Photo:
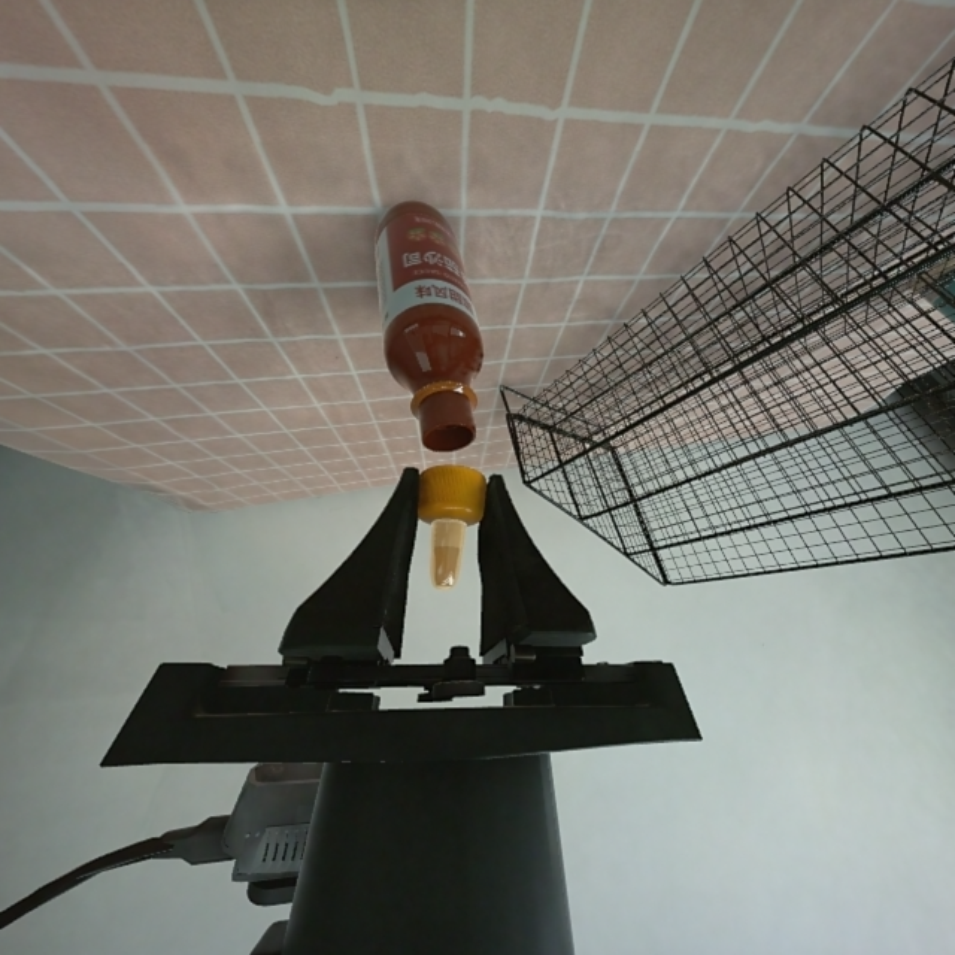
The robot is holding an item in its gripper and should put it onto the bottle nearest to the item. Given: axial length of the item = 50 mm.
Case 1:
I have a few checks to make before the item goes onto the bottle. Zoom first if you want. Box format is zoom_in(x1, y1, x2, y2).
zoom_in(310, 350, 610, 650)
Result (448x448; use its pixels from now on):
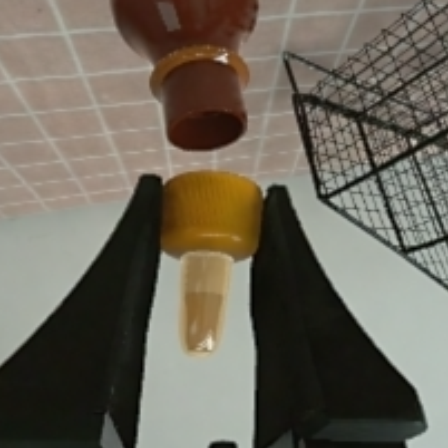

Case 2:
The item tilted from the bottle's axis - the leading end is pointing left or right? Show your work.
Leading end at (213, 192)
30 mm back along its center line: (207, 286)
If it were straight, that would be at (228, 284)
The difference has a component of 21.1 px left
At about 3.43 px/mm, that's 21.1 / 3.43 = 6.2 mm
Its back end leans asin(6.2 / 30) = 12° that way, so its leading end points right
Answer: right

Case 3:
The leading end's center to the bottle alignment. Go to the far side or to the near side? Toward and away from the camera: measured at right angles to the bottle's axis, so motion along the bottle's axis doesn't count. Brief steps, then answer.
Leading end at (213, 192), bottle at (207, 132)
Gap along the axis ≈ 12.7 mm
Pushed straight on, it lands at (207, 157)
Its miss has a component of 24.9 px to the far side
Scale that way ≈ 1.55 px/mm
Offset = 24.9 / 1.55 = 16.1 mm
Answer: near side

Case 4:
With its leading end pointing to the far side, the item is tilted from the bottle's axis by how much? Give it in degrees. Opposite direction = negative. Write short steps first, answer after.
If it were straight, the item would be seen about 67° from end-on
It's seen about 66° from end-on
Its back end leans 67 - 66 = 1° to the near side, so its leading end points to the far side
Answer: 1
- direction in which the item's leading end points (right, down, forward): [0.02, -0.91, 0.41]
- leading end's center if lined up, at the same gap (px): (214, 170)
